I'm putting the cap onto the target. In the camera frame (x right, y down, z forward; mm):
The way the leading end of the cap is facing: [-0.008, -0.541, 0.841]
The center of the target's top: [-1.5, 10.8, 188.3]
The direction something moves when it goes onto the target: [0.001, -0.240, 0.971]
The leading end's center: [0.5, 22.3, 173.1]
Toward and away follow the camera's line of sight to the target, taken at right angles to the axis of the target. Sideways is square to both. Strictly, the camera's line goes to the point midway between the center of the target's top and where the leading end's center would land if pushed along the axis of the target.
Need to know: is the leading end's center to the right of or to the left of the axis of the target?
right

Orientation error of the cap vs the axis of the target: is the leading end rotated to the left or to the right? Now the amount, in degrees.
left, 1°

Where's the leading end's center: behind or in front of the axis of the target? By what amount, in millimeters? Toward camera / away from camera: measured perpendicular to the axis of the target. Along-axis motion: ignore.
behind, 7.5 mm

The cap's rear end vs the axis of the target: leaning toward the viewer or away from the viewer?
away
